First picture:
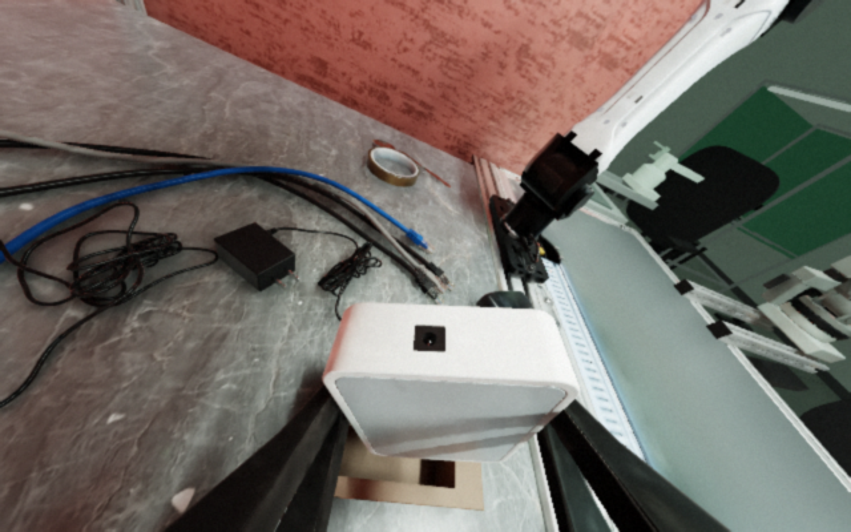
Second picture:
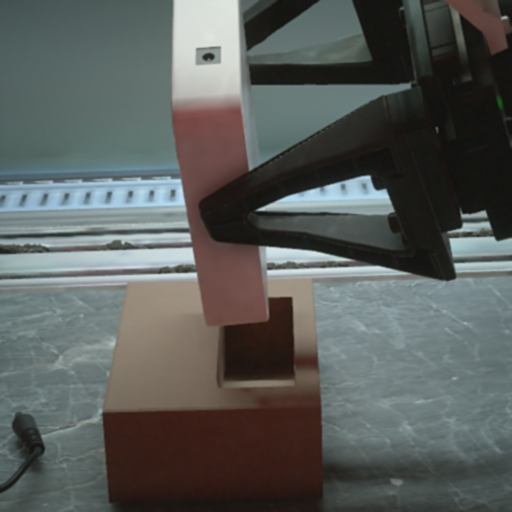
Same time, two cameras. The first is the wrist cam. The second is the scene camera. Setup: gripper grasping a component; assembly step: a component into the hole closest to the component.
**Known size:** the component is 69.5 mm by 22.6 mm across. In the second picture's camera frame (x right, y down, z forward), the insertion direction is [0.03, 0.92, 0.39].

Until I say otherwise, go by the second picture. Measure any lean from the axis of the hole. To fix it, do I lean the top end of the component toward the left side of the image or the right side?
Right side
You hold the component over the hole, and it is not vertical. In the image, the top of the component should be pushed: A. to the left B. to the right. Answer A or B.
B
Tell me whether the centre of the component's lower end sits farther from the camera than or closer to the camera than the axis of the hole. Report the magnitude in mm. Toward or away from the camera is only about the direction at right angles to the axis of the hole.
farther, 13.3 mm
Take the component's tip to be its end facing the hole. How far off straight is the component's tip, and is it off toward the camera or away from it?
23°, away from the camera
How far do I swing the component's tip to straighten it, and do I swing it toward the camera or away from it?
23°, toward the camera
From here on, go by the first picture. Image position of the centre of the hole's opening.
(399, 451)
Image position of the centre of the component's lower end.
(436, 435)
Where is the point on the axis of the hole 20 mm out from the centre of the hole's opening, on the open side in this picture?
(411, 447)
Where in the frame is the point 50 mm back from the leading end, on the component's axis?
(441, 403)
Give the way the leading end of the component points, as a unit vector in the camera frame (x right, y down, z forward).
[0.00, 0.73, 0.68]
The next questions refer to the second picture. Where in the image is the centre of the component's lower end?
(236, 264)
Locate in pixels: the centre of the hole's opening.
(256, 339)
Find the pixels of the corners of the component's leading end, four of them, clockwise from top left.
(206, 209), (264, 205), (269, 324), (207, 328)
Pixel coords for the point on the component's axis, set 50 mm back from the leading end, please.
(222, 164)
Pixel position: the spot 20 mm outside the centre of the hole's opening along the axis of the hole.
(254, 289)
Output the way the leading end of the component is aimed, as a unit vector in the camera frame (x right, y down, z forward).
[0.09, 0.70, 0.71]
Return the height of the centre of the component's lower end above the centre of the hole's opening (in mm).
24.3 mm
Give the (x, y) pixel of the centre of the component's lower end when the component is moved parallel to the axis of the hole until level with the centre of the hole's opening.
(239, 324)
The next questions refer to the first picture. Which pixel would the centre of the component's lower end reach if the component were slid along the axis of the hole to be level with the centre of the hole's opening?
(420, 441)
